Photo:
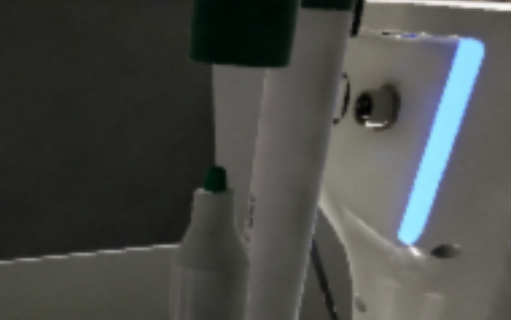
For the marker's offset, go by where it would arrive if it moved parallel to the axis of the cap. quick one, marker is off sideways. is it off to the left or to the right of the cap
to the left
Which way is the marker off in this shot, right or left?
It's off to the left.
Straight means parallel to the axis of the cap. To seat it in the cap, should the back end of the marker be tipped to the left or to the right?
left
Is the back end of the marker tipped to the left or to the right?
right
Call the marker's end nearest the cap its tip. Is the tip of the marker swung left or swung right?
It's swung left.
